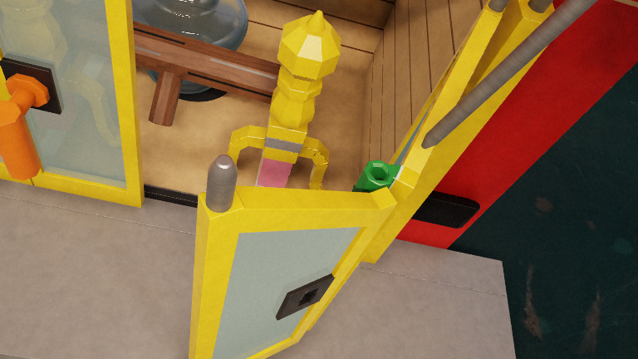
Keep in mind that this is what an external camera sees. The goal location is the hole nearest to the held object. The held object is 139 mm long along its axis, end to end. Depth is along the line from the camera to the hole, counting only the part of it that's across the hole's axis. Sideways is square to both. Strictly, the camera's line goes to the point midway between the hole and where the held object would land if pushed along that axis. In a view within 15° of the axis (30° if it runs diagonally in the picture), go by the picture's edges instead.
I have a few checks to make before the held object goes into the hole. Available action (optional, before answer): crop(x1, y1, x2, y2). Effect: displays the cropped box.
crop(300, 60, 480, 240)
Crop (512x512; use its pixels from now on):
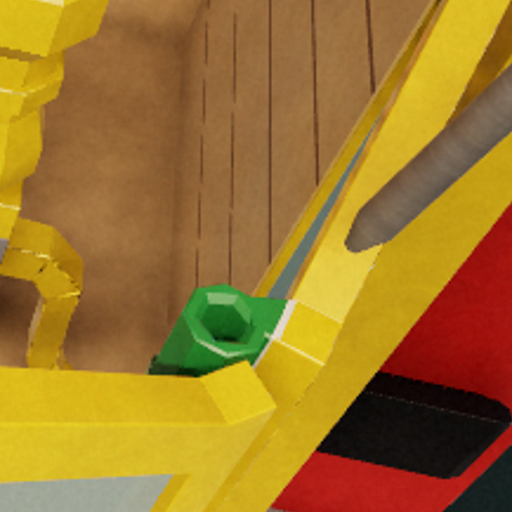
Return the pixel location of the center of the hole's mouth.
(226, 318)
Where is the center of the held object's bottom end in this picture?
(350, 247)
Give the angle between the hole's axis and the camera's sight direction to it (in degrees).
41
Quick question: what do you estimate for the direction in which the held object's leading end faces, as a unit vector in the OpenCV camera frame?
[-0.41, 0.48, 0.78]
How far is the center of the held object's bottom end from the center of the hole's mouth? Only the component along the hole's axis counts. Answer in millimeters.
16 mm
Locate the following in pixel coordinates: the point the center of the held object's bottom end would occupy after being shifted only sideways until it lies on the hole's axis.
(284, 221)
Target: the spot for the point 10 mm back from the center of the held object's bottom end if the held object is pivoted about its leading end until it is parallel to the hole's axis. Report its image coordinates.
(398, 176)
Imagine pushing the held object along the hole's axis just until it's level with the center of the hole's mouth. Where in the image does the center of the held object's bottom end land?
(286, 341)
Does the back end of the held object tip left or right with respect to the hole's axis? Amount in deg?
10° right
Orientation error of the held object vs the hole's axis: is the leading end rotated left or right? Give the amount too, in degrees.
10° left
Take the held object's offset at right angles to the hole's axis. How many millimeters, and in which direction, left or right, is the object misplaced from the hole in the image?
6 mm, right
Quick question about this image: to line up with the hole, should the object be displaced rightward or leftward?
It should be displaced leftward.
